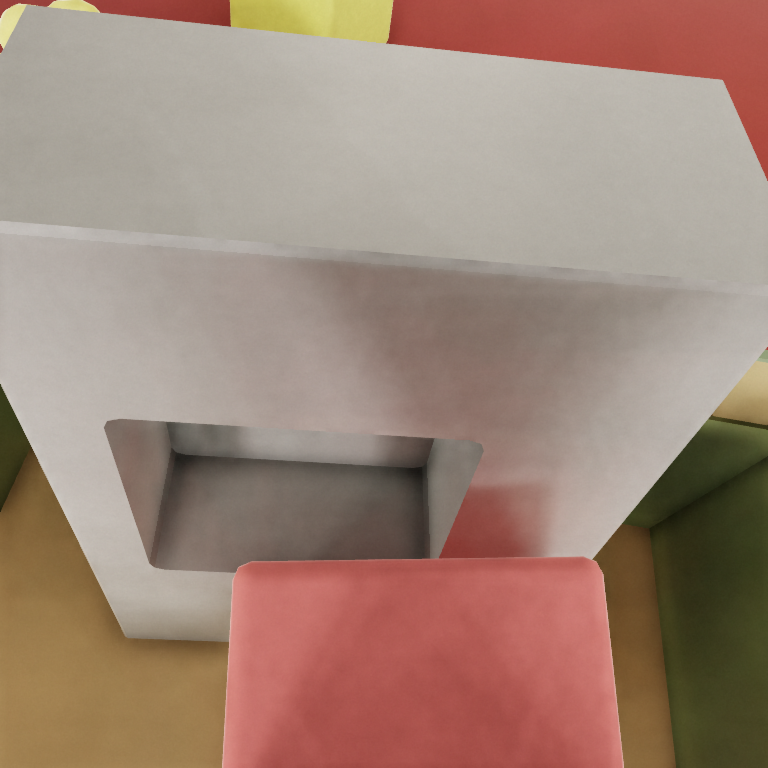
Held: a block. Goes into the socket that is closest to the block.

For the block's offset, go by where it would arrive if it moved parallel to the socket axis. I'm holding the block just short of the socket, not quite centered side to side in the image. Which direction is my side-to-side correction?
Leftward.

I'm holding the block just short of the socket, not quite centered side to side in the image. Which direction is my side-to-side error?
Rightward.

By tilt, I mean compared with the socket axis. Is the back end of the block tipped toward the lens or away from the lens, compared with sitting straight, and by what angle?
Away from the lens, 16°

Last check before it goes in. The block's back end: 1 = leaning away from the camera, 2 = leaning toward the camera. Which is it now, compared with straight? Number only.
1

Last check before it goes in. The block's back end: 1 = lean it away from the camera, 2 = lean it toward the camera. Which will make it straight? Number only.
2

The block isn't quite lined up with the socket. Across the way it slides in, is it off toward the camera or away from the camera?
away
